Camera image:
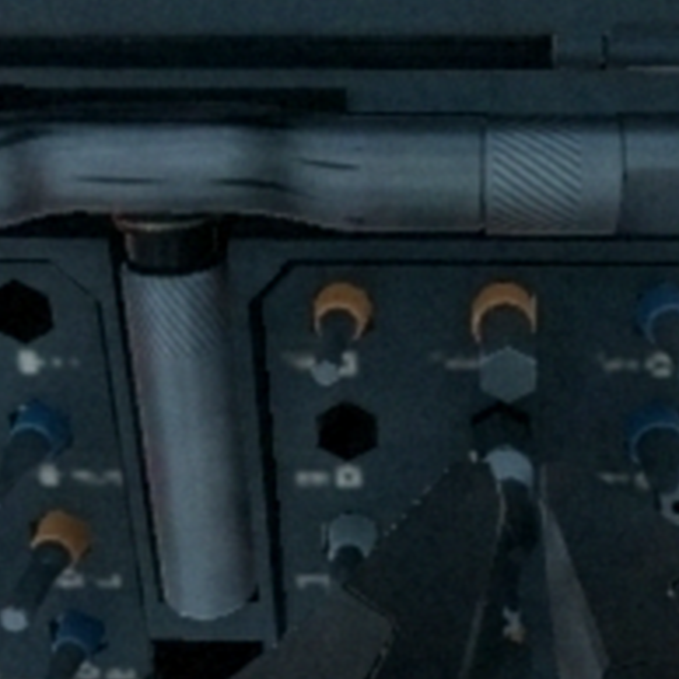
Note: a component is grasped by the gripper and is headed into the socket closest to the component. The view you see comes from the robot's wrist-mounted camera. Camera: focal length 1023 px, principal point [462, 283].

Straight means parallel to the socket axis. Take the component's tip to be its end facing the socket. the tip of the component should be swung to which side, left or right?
right

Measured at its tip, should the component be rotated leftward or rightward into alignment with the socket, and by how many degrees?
Rightward, 3°

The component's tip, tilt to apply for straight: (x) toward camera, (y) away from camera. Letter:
x

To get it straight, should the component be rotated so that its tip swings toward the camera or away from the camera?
Toward the camera
